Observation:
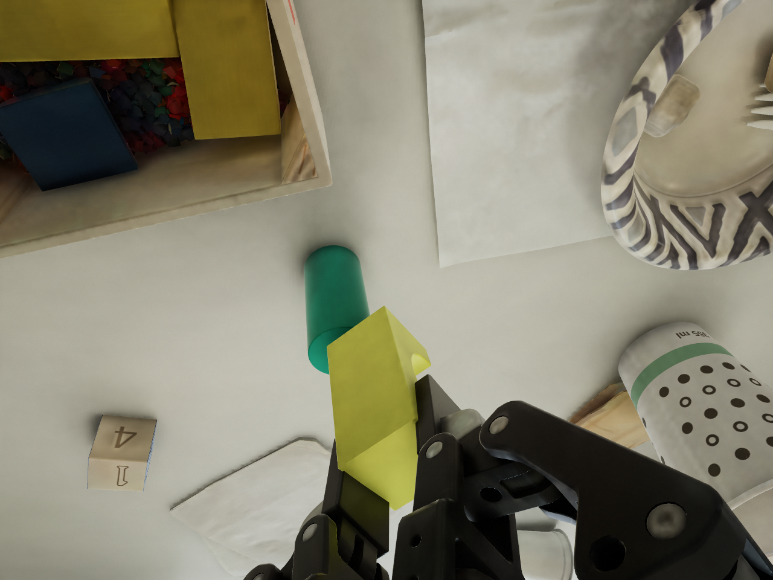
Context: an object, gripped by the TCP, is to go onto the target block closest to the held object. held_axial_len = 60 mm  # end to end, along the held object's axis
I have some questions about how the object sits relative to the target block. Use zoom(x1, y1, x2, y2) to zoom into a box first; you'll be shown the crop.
zoom(200, 270, 490, 560)
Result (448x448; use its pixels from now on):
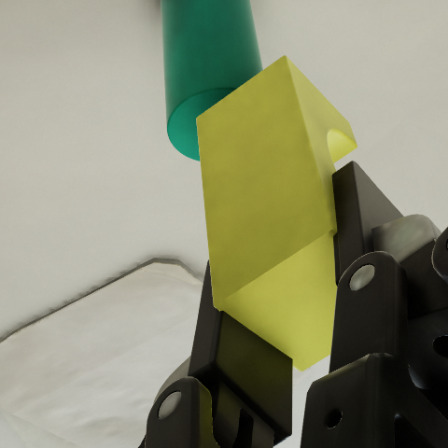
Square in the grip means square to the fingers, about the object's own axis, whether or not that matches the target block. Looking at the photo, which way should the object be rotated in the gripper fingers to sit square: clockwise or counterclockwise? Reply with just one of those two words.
counterclockwise
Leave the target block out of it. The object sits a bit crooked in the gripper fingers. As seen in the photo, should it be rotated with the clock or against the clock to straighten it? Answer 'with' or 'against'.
against
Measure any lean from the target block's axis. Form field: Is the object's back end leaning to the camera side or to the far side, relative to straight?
The back end leans 7.2° to the camera side.
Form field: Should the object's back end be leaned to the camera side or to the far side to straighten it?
The back end should be leaned 7.2° to the far side.
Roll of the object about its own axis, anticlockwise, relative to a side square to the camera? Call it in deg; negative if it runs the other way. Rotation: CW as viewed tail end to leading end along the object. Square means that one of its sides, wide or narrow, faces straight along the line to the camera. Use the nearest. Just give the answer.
27.1
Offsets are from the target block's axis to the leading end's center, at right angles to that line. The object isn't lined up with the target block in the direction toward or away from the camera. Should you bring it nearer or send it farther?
Farther
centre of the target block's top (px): (220, 127)
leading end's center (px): (274, 120)
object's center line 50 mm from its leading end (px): (306, 265)
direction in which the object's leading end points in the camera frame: [-0.15, -0.51, 0.85]
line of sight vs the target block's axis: 45.0°
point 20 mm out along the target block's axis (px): (227, 183)
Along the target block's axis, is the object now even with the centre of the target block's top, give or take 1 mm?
no
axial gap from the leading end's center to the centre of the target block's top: 8.0 mm
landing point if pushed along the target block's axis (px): (270, 99)
